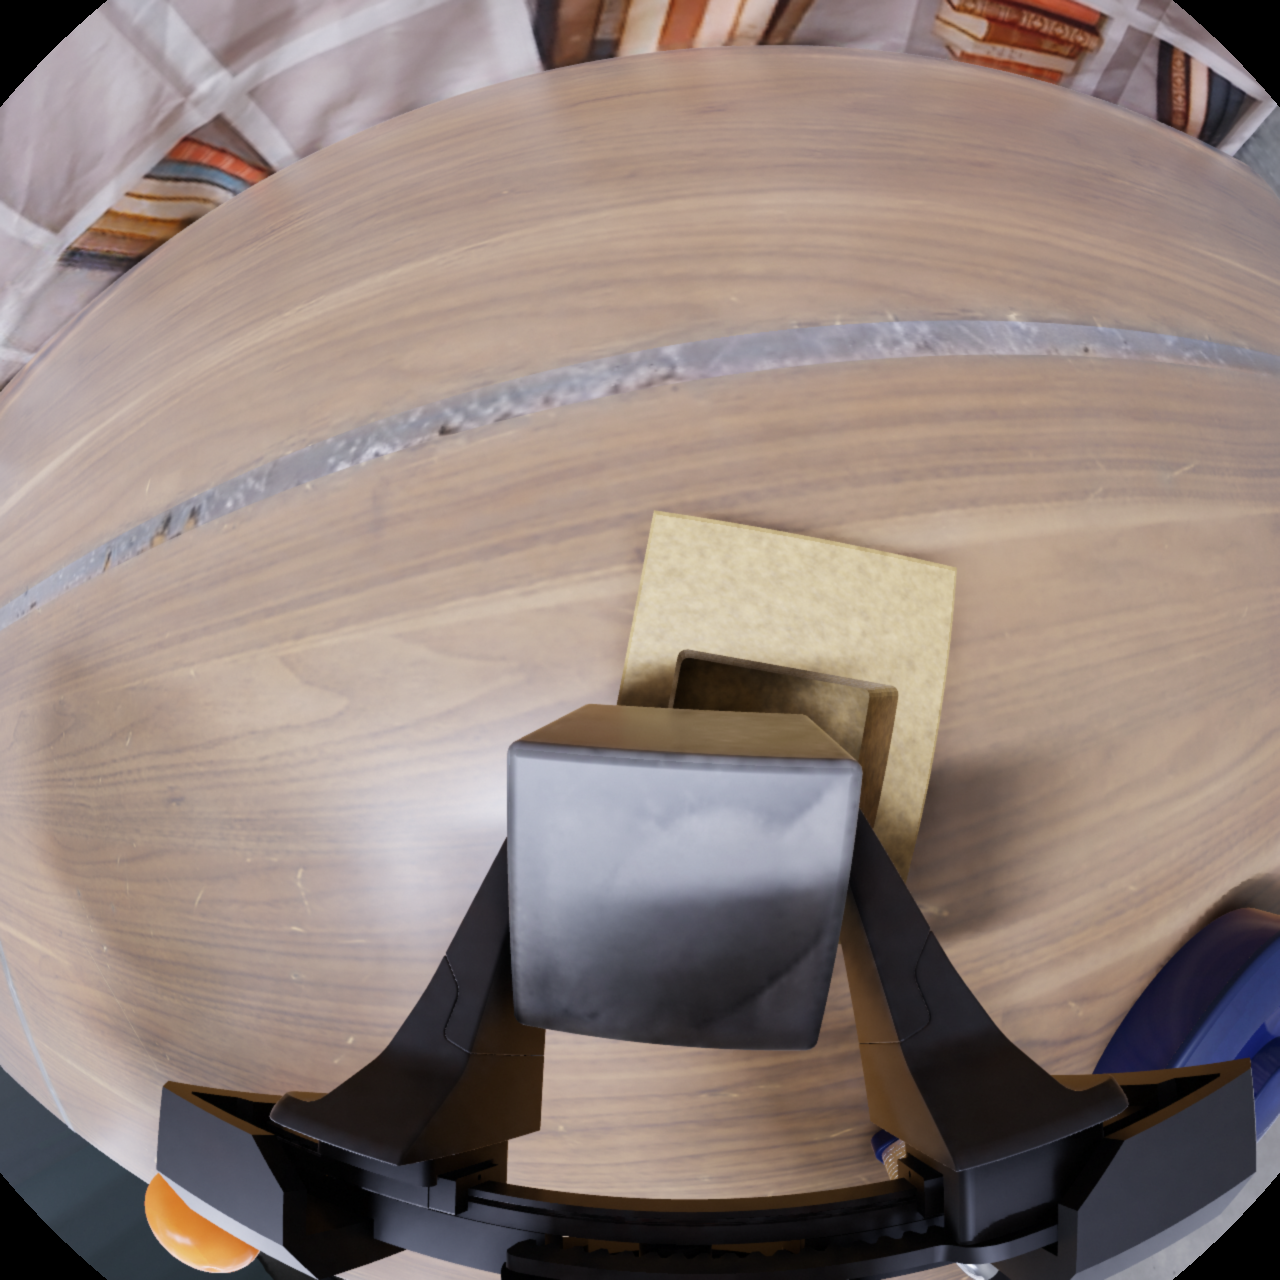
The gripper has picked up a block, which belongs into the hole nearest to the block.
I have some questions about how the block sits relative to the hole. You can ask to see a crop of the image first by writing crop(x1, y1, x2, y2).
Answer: crop(380, 450, 1010, 1080)
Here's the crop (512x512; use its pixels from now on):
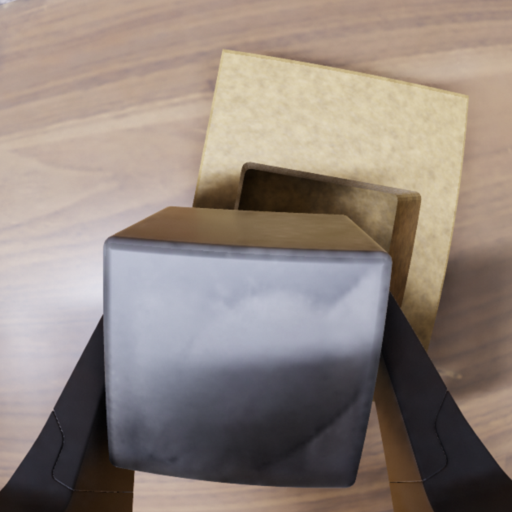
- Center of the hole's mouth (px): [318, 269]
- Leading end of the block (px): [251, 299]
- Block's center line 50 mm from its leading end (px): [238, 375]

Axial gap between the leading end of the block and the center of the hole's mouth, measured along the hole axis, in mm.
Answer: Unclear from nearly end-on: probably 0 to 14 mm. A look from the side would settle it.
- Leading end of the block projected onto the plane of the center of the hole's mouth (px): [251, 296]
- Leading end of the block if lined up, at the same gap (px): [319, 271]
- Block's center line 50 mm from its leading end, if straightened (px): [246, 348]

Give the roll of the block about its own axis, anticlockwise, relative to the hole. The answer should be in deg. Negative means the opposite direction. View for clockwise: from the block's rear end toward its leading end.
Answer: +8

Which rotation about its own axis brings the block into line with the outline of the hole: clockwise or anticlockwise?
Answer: Clockwise

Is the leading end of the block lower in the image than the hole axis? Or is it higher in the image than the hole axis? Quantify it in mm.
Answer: Lower, 8.1 mm

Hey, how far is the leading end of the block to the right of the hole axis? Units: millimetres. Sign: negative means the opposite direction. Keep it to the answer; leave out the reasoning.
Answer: -20.2

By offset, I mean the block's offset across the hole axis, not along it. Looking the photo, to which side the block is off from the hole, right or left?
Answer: Left

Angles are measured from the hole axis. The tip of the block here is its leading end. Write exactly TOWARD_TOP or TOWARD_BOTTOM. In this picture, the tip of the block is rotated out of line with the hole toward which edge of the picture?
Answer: TOWARD_TOP

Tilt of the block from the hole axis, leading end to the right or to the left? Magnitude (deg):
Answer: Right, 2°

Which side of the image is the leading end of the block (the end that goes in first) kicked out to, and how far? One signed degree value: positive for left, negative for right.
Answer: -2°
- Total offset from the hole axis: 21.8 mm
